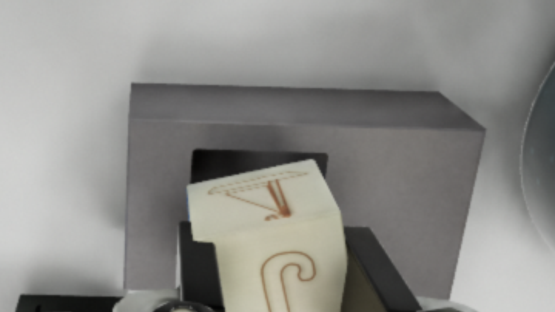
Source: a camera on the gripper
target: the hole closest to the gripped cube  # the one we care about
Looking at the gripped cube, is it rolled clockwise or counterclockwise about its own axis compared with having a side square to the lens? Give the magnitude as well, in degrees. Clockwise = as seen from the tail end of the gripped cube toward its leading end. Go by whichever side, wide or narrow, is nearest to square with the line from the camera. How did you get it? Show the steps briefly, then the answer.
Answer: Across its leading end, its midline runs from (197, 239) to (322, 214)
Square to the camera, that would run from (198, 243) to (321, 210)
So it's rolled about 4° clockwise
Final answer: clockwise, 4°
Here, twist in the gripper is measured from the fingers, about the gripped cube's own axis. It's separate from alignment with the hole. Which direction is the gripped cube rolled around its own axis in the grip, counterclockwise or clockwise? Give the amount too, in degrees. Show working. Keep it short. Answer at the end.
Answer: Across its leading end, its midline runs from (197, 239) to (322, 214)
Square in the fingers, that would run from (196, 225) to (322, 229)
So it's rolled about 15° counterclockwise
Final answer: counterclockwise, 15°
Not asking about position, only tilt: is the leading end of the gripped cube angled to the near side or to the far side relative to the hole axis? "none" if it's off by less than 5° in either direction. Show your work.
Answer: Leading end at (259, 227)
20 mm back along its center line: (270, 267)
If it were straight, that would be at (271, 266)
The difference has a component of 1.1 px to the far side
At about 4.15 px/mm, that's 1.1 / 4.15 = 0.3 mm
Its tail end leans asin(0.3 / 20) = 1° that way, so its leading end points to the near side
Final answer: none
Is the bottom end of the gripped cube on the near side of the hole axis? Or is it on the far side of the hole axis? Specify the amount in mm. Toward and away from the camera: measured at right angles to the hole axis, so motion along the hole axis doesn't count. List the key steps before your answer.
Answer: Leading end at (259, 227), hole at (254, 212)
Gap along the axis ≈ 8.2 mm
Pushed straight in, it lands at (255, 213)
Its miss has a component of 1.1 px to the far side
Scale that way ≈ 3.71 px/mm
Offset = 1.1 / 3.71 = 0.3 mm
Final answer: far side, 0.3 mm
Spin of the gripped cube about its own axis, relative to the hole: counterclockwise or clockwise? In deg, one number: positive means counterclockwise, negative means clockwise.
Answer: 15
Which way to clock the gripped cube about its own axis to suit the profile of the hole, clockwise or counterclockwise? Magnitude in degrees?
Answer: clockwise, 15°
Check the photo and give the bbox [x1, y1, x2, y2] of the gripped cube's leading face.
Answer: [184, 157, 331, 291]
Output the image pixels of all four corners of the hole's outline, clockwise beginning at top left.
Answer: (192, 148), (328, 153), (312, 272), (184, 267)
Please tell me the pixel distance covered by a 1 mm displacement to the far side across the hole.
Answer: 3.7
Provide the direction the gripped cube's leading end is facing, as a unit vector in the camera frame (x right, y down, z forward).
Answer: [0.05, -0.42, 0.91]
